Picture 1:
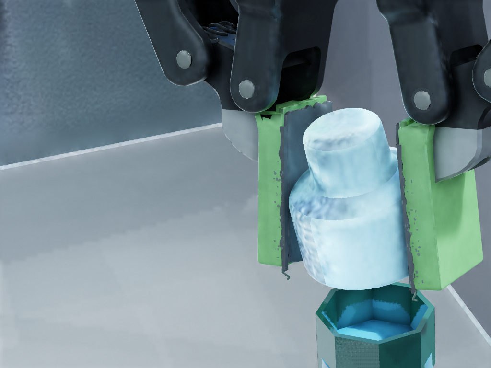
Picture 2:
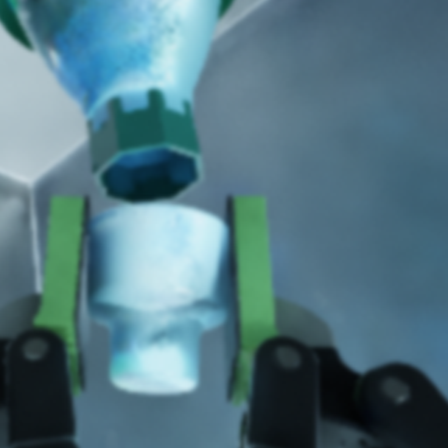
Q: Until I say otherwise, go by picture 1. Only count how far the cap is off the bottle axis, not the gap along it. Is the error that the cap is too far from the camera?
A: Yes
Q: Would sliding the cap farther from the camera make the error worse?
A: Yes
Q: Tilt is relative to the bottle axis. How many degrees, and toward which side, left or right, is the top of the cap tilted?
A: 11 degrees, left
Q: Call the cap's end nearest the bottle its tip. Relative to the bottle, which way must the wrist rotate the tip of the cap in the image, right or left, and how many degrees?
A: Left, 11 degrees
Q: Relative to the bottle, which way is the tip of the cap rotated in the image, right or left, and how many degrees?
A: Right, 11 degrees
